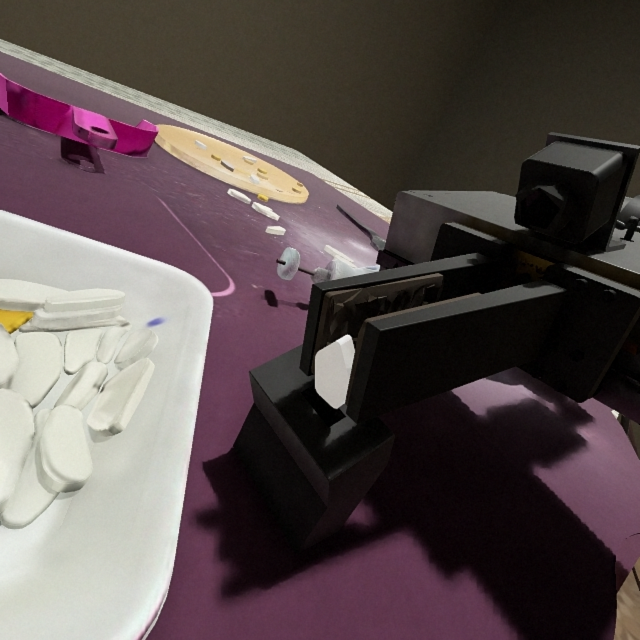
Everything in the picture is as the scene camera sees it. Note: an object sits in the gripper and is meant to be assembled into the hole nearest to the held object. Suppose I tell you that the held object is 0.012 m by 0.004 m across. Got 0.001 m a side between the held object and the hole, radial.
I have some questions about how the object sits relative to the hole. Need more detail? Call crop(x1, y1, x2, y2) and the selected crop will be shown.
crop(250, 280, 440, 470)
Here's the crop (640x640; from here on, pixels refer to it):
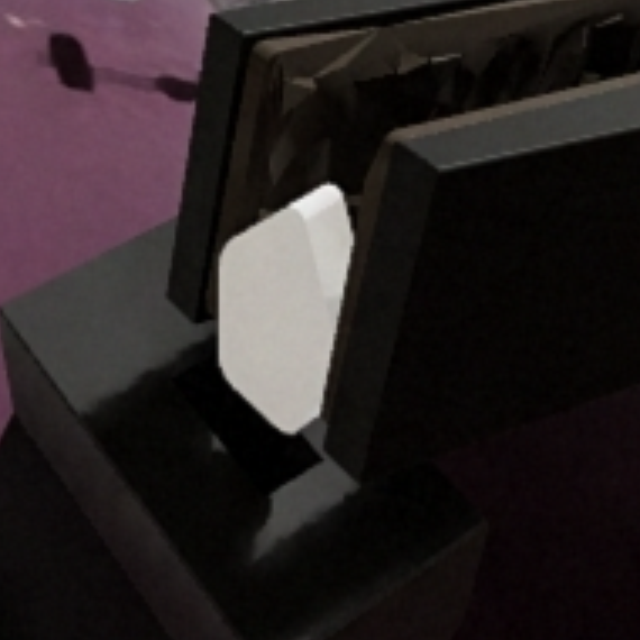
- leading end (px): [273, 396]
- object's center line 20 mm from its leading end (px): [310, 209]
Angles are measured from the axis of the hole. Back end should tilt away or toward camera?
toward
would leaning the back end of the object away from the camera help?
no
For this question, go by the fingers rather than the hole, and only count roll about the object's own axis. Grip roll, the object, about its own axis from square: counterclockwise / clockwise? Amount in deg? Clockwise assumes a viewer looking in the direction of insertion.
counterclockwise, 9°
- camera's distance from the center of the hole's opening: 11.9 cm
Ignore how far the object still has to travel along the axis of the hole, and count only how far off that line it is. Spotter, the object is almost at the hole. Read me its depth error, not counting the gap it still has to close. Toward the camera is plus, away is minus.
+2.4 mm
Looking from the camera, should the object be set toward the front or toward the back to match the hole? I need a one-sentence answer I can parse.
It should be set toward the back.
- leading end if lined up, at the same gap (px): [247, 370]
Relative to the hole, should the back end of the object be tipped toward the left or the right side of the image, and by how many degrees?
Toward the left side, 6 degrees
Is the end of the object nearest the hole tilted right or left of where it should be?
left
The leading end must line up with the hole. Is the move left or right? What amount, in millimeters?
left, 2.2 mm
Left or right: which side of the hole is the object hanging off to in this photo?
right
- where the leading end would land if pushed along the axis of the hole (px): [270, 444]
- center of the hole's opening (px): [245, 418]
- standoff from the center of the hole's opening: 6.9 mm
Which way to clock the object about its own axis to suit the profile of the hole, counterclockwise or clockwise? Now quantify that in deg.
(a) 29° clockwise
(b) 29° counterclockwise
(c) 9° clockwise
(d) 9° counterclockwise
c
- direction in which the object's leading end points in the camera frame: [-0.12, 0.78, 0.61]
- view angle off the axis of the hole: 34°
